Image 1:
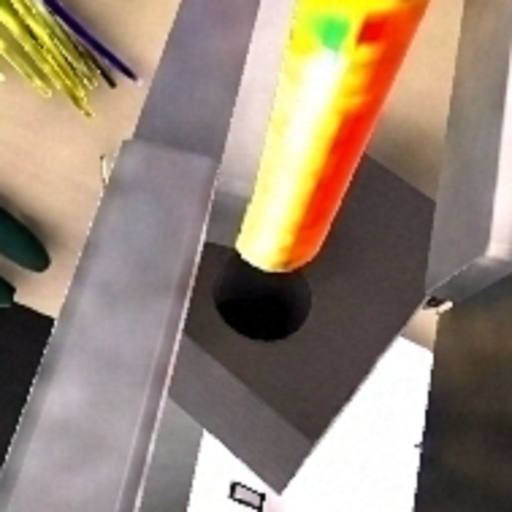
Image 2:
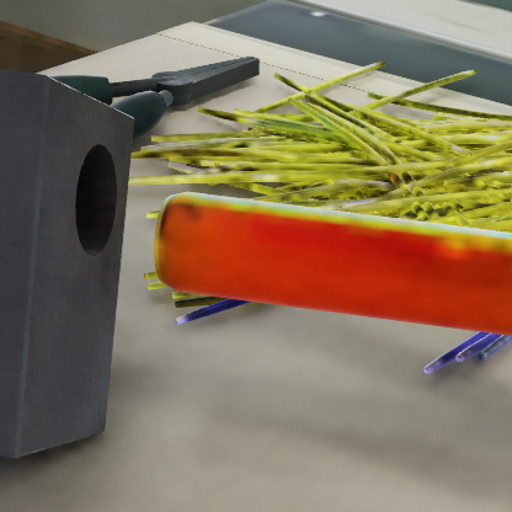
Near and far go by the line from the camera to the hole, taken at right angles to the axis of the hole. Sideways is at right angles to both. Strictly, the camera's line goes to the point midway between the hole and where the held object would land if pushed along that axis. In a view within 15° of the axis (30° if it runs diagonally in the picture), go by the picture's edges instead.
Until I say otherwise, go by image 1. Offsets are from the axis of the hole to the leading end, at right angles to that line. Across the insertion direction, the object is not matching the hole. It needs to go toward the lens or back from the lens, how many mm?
Toward the lens, 6 mm.
